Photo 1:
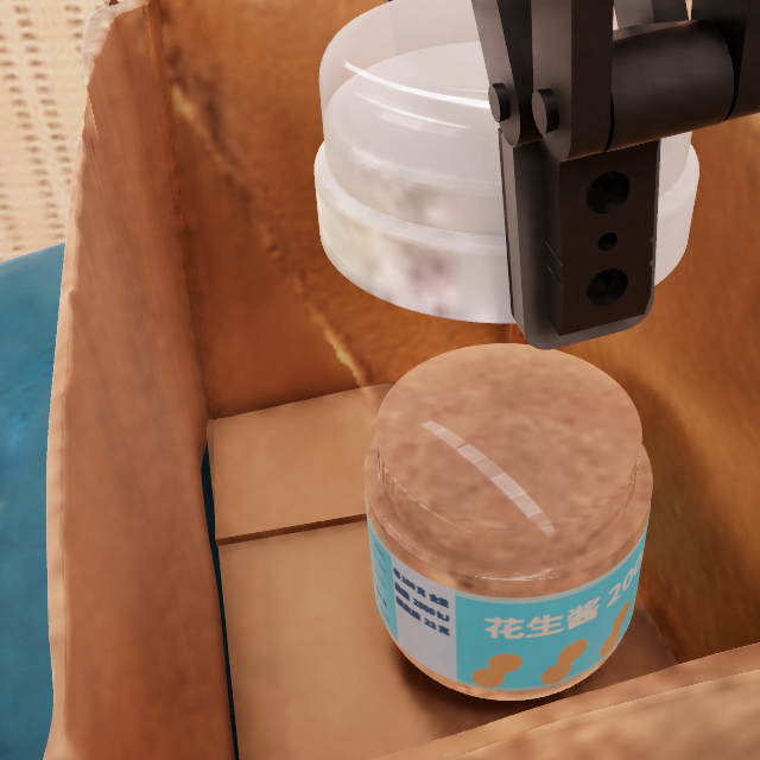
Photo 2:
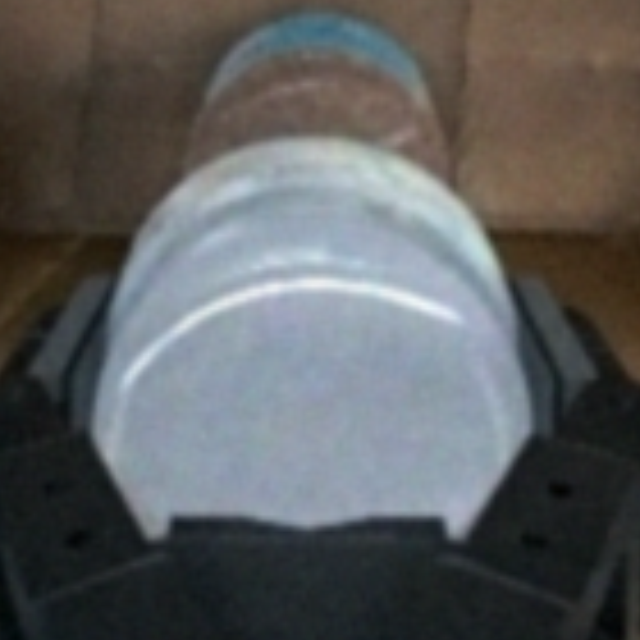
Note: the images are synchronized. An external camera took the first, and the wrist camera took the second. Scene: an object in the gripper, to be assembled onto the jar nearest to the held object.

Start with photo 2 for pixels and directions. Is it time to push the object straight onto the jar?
No. Shift the object 1 mm to the right and 3 mm away from the viewer. Then slide it straight on.
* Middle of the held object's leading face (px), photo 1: (500, 220)
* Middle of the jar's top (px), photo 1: (506, 422)
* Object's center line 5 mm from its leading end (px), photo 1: (501, 197)
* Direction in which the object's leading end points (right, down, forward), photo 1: [0.04, 0.78, 0.62]
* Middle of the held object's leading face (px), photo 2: (312, 318)
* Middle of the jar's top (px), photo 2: (316, 205)
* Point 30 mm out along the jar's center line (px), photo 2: (315, 267)
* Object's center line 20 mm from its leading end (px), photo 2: (312, 388)
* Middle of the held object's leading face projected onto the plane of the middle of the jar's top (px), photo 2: (313, 195)
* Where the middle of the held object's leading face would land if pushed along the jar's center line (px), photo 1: (496, 426)
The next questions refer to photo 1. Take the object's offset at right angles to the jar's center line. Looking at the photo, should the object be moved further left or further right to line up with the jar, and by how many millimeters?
Further right, 2 mm
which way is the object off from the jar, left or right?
left
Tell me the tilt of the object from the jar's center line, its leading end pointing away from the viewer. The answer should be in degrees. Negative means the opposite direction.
-1
